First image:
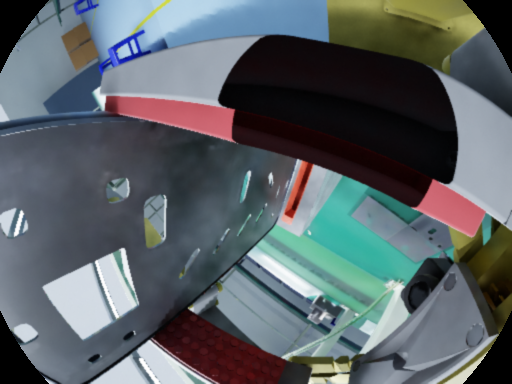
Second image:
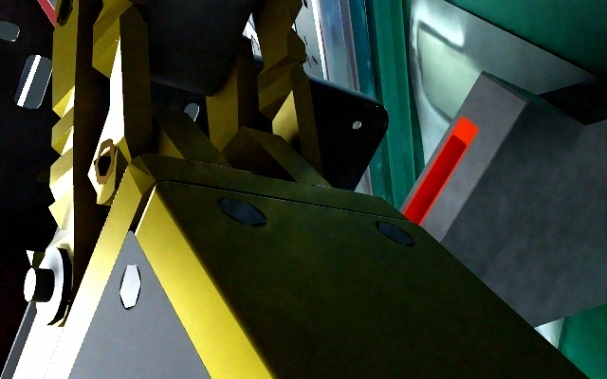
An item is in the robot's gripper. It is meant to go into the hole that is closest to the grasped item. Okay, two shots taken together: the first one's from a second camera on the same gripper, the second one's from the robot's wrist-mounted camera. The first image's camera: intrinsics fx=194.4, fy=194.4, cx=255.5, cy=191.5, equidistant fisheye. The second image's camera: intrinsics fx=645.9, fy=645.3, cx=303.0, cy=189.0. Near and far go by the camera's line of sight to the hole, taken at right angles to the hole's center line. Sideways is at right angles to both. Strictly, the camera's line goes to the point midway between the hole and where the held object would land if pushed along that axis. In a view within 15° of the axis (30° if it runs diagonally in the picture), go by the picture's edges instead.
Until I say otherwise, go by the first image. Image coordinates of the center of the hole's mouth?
(301, 180)

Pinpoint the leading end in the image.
(285, 181)

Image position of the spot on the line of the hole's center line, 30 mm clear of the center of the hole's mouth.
(289, 186)

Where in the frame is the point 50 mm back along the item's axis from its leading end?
(254, 198)

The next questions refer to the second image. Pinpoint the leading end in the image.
(344, 196)

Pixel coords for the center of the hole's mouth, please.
(408, 224)

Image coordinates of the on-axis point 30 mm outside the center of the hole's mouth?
(346, 208)

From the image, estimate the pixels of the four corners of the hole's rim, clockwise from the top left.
(453, 133), (467, 145), (367, 308), (357, 292)

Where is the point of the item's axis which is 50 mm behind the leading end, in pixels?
(225, 169)

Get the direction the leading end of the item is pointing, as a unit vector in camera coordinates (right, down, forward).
[0.79, 0.18, 0.58]

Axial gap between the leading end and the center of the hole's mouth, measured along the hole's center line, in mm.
31 mm

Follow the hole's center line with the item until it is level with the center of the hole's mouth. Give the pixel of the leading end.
(406, 213)

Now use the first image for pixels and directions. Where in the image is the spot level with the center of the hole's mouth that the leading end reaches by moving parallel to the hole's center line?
(298, 175)

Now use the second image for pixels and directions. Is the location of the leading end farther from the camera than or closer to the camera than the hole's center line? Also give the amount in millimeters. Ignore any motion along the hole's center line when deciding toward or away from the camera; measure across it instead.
farther, 3 mm

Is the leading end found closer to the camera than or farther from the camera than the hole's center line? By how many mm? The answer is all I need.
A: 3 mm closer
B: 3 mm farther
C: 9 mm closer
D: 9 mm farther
B

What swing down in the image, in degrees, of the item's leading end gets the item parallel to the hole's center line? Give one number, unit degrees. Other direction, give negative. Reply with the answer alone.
1.5

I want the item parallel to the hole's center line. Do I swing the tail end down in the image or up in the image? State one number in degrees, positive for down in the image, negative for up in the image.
-1.5

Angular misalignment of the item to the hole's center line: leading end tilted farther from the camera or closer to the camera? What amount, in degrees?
farther, 4.0°

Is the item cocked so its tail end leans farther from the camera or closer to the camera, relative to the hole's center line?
closer

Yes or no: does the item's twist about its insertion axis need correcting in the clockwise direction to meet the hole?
Yes

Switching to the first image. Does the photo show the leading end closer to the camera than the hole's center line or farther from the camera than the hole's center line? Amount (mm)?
farther, 1 mm
